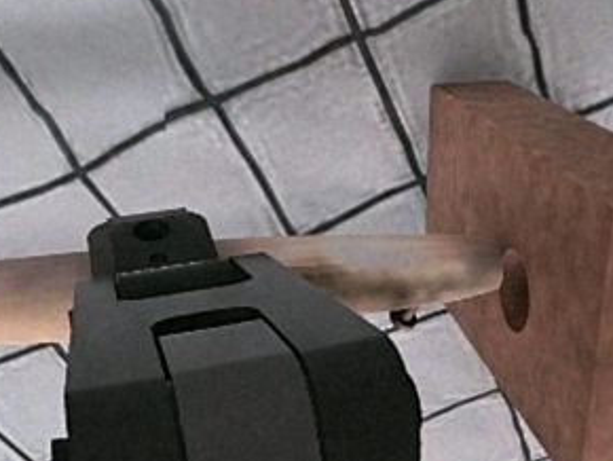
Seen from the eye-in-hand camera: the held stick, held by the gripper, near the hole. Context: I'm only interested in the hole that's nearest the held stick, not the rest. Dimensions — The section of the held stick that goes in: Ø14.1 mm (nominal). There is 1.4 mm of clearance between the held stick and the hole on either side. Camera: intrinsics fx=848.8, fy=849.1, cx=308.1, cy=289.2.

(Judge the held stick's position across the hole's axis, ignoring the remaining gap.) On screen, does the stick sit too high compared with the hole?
Yes
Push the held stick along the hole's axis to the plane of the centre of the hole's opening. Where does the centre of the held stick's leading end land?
[503, 263]
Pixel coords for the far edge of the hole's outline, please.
[498, 291]
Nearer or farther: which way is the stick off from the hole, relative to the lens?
Farther
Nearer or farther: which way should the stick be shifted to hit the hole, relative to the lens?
Nearer
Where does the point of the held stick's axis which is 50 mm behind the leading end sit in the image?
[250, 282]
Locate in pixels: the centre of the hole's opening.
[513, 290]
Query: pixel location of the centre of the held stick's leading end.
[495, 264]
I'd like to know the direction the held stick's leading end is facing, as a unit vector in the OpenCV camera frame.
[0.99, -0.08, 0.11]
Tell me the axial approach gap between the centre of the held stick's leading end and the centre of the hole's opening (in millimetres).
1.7 mm
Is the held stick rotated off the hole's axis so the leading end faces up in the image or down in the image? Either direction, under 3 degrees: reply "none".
none
